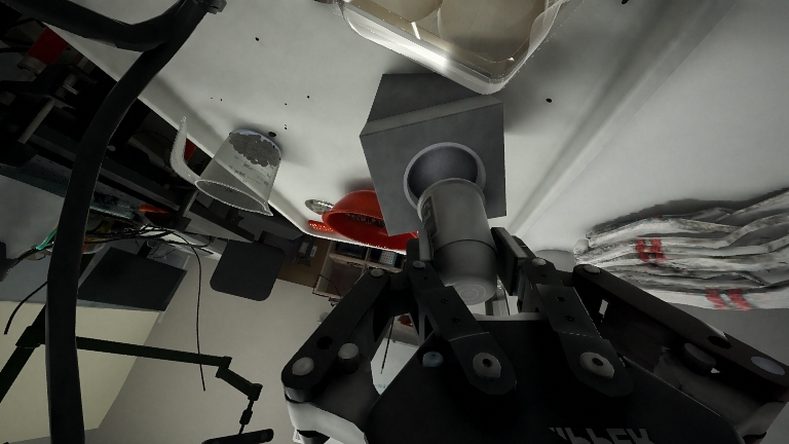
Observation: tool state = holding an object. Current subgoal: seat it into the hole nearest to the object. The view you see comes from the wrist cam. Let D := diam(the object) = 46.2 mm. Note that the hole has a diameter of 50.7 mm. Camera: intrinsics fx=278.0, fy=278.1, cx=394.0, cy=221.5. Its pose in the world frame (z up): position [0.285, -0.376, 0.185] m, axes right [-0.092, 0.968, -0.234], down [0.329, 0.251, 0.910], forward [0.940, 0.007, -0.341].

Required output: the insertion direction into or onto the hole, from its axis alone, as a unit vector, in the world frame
[0.62, -0.09, -0.78]
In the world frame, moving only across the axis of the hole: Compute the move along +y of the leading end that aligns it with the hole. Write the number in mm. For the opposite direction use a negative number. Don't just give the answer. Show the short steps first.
Move right ≈ -0.1 mm, along [-0.37, 0.84, -0.39]
Move to the far side ≈ -15.4 mm, along [0.69, 0.53, 0.49]
y: -0.1 × 0.84 + -15.4 × 0.53 = -8.2 mm
Final answer: -8.2
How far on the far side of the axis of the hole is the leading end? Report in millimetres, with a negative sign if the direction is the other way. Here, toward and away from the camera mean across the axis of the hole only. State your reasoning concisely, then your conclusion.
Leading end at [450, 205], hole at [444, 183]
Gap along the axis ≈ 5.1 mm
Pushed straight in, it lands at [449, 202]
Its miss has a component of 19.8 px to the far side
Scale that way ≈ 1.28 px/mm
Offset = 19.8 / 1.28 = 15.5 mm
Final answer: 15.5
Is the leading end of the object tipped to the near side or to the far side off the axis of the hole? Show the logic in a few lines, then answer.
Leading end at [450, 205]
50 mm back along its center line: [462, 261]
If it were straight, that would be at [462, 249]
The difference has a component of 12.8 px to the far side
At about 1.42 px/mm, that's 12.8 / 1.42 = 9.0 mm
Its rear end leans asin(9.0 / 50) = 10° that way, so its leading end points to the near side
Final answer: near side
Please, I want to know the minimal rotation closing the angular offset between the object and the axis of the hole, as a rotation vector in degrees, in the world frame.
[2, -10, 3]
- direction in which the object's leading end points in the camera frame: [0.01, -0.67, 0.74]
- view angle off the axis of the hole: 25 degrees
